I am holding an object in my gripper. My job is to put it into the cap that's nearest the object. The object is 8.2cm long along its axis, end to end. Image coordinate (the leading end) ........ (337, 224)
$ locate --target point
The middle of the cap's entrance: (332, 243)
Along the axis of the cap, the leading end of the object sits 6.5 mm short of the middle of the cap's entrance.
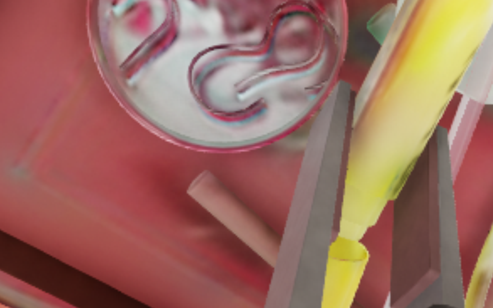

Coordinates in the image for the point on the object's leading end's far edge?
(340, 215)
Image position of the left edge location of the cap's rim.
(299, 231)
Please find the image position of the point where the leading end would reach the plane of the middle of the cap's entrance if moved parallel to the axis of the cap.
(330, 243)
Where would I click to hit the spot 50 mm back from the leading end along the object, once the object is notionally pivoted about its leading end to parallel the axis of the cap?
(392, 67)
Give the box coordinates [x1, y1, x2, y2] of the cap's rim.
[299, 227, 364, 260]
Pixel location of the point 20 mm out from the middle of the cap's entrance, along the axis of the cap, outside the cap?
(353, 184)
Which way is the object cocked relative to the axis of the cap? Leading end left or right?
Left
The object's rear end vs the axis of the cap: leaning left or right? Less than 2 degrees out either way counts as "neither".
Right
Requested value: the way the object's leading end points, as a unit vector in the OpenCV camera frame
[-0.43, 0.86, 0.29]
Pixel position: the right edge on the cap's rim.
(364, 255)
